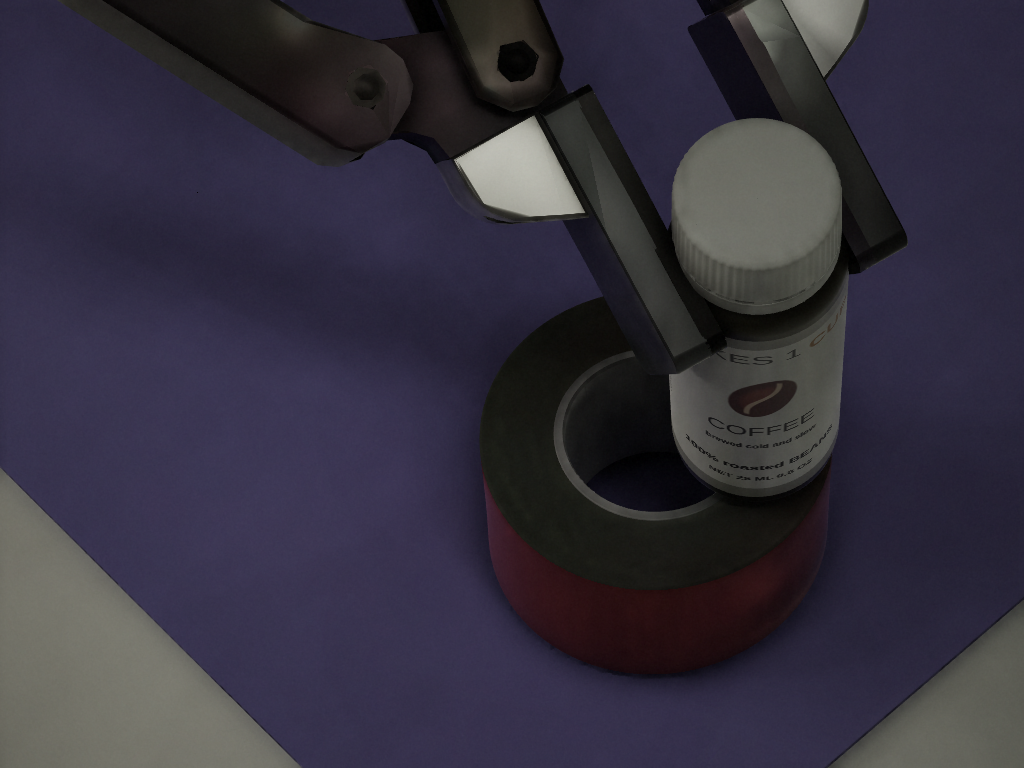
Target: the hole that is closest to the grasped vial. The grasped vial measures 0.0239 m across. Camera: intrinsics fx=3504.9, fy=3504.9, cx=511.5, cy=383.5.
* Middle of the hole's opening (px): [656, 431]
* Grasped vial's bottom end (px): [755, 428]
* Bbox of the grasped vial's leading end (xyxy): [673, 354, 836, 504]
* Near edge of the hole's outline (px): [655, 510]
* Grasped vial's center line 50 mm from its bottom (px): [755, 285]
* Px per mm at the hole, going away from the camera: 5.8
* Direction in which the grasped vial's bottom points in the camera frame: [0.06, 0.39, 0.92]
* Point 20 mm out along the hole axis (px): [654, 354]
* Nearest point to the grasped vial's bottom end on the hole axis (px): [655, 415]
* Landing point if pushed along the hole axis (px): [754, 444]

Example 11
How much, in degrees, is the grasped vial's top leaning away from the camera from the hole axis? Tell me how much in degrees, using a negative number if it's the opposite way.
-11.1

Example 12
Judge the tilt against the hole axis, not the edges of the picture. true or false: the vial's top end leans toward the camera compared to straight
true

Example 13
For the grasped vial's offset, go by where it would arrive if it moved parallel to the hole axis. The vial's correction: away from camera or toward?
Away from the camera.

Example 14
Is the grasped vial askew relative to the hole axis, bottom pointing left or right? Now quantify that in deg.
Right, 0.7°
